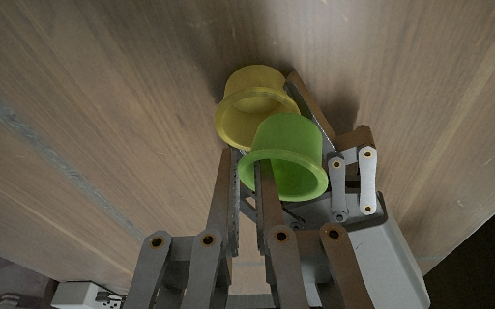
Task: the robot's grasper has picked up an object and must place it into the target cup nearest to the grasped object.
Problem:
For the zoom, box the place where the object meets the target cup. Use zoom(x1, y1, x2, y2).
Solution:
zoom(170, 0, 380, 210)
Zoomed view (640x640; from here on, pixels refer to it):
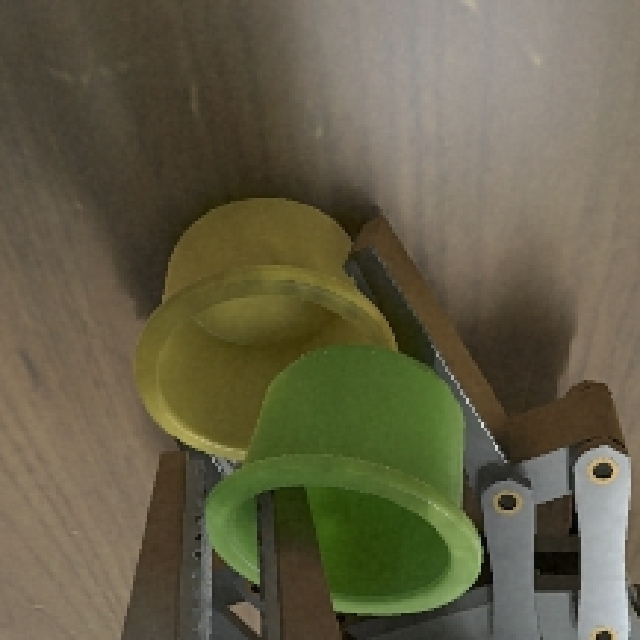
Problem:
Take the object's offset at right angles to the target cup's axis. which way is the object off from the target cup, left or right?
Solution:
right
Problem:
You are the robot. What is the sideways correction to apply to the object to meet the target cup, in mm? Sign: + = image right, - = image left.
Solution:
-19.9 mm
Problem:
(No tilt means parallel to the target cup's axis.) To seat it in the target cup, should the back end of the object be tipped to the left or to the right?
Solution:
right
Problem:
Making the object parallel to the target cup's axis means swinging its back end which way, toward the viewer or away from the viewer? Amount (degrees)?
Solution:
Toward, 3 deg
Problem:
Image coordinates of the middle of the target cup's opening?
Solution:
(265, 381)
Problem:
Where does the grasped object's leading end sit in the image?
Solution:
(365, 405)
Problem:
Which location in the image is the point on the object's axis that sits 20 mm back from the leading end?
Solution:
(349, 486)
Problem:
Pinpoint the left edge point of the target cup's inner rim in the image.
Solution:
(157, 389)
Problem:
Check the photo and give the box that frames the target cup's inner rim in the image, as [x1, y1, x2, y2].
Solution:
[157, 298, 375, 449]
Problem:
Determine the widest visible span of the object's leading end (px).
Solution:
181 px
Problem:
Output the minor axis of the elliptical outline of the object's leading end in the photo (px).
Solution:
113 px
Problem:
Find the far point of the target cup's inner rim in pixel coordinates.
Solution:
(274, 450)
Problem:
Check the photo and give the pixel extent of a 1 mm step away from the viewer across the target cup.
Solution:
3.4
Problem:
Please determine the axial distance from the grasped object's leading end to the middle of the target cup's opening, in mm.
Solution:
6.9 mm
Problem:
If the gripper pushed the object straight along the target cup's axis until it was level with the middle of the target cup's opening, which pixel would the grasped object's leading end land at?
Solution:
(362, 380)
